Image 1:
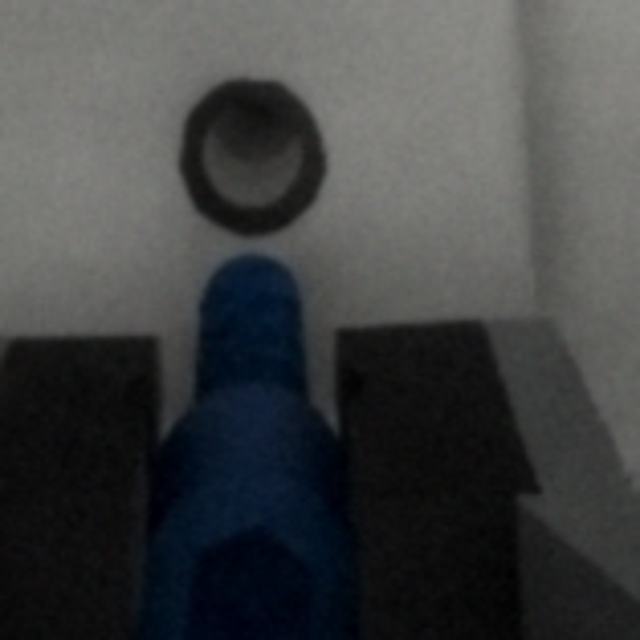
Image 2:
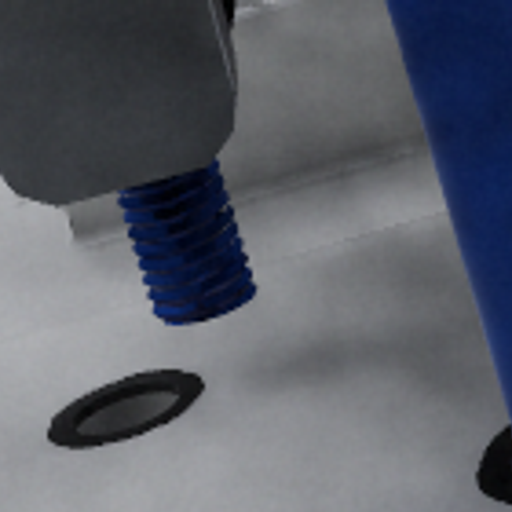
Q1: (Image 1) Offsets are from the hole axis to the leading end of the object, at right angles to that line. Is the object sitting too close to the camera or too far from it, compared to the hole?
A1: Too far
